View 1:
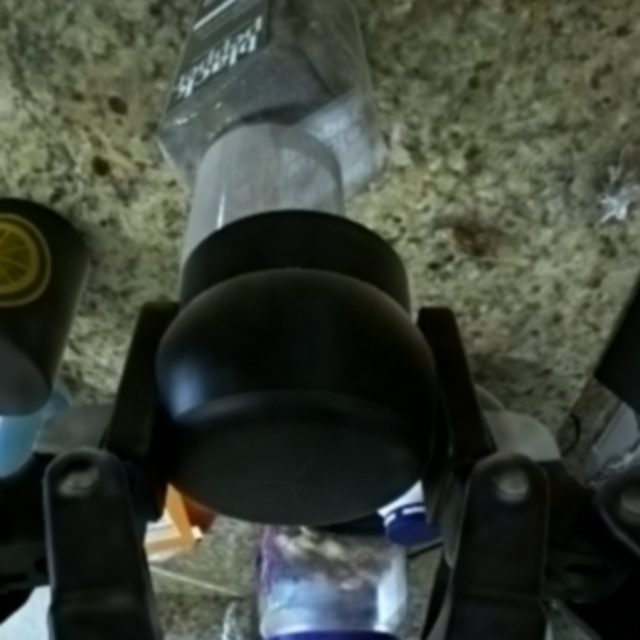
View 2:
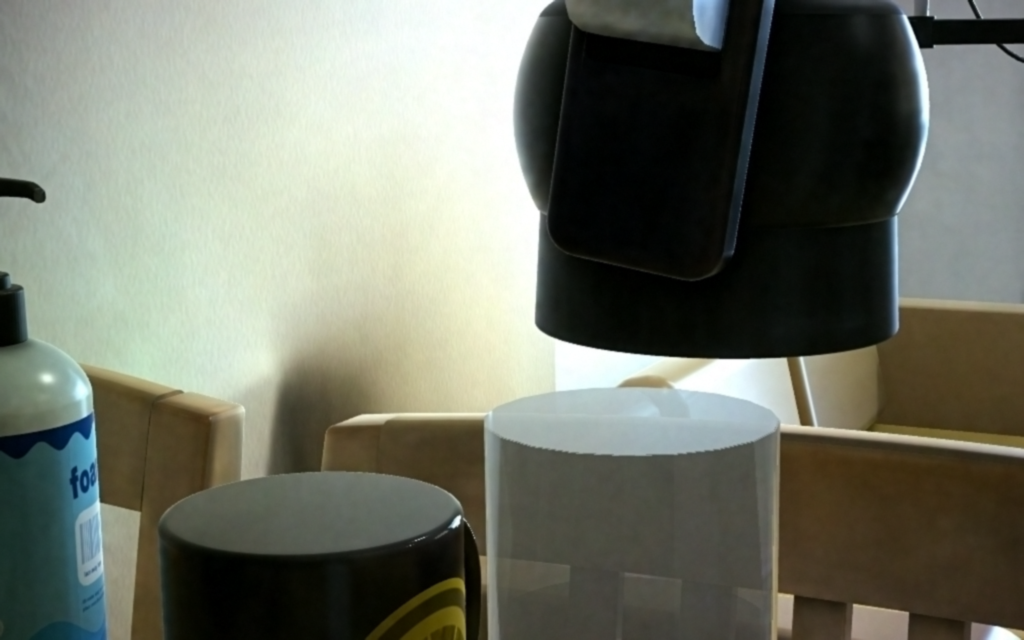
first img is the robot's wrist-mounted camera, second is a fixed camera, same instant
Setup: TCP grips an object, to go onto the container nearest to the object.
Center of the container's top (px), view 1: [265, 289]
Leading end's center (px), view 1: [294, 296]
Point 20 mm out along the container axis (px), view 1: [261, 354]
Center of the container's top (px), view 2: [630, 417]
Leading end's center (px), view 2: [714, 324]
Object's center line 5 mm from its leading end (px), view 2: [714, 287]
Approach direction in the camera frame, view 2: [0.01, 0.99, 0.17]
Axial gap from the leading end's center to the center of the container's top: 15.5 mm
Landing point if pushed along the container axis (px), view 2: [713, 438]
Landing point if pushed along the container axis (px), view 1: [294, 245]
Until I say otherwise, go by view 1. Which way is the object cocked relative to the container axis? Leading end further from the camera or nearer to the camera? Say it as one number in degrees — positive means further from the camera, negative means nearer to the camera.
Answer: 1
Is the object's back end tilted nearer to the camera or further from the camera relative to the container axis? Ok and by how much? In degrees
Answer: Nearer, 1°
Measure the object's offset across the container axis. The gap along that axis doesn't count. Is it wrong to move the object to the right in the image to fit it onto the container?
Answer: Yes
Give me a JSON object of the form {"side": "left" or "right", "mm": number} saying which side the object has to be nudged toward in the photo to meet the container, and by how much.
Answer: {"side": "left", "mm": 6.6}
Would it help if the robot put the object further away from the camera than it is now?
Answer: Yes
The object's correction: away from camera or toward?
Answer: Away from the camera.
